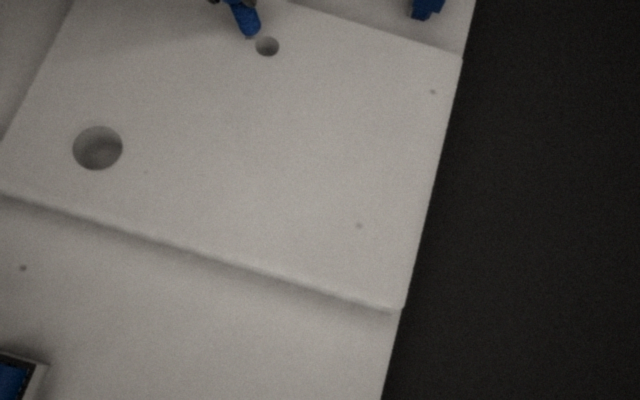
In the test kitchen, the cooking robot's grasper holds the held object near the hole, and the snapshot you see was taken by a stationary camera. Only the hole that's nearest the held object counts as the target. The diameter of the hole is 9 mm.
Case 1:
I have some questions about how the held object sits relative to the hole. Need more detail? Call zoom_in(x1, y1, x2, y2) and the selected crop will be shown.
zoom_in(210, 0, 310, 100)
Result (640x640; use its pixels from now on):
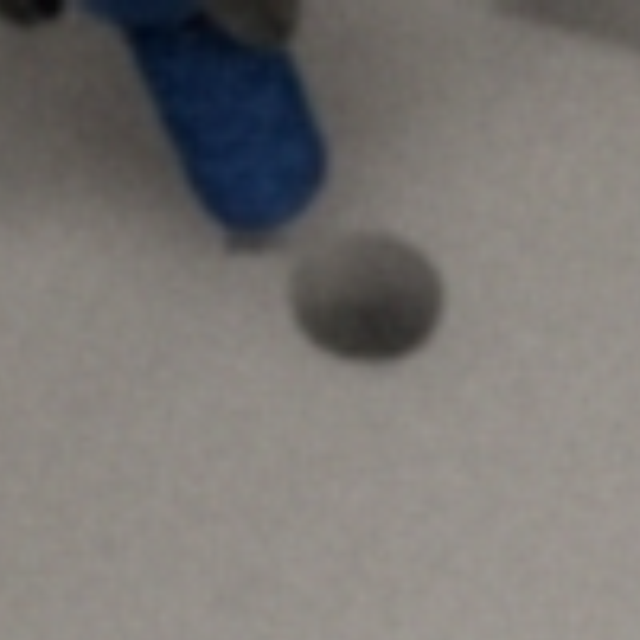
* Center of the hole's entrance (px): (366, 295)
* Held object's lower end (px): (261, 174)
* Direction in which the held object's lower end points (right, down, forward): [0.16, 0.36, 0.92]
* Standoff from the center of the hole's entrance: 3.5 mm
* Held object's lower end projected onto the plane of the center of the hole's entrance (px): (262, 208)

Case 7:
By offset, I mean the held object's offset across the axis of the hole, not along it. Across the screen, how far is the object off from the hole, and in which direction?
6.2 mm to the left

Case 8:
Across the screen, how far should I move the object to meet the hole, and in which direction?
6.2 mm to the right

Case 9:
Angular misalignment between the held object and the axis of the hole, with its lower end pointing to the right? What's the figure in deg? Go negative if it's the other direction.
15

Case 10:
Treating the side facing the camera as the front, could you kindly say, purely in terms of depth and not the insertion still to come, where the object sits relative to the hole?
Behind it

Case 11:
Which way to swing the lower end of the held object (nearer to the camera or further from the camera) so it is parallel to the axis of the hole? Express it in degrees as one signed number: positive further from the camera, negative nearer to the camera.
5

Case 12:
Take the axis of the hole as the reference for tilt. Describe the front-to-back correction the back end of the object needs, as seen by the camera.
Leaning toward the camera
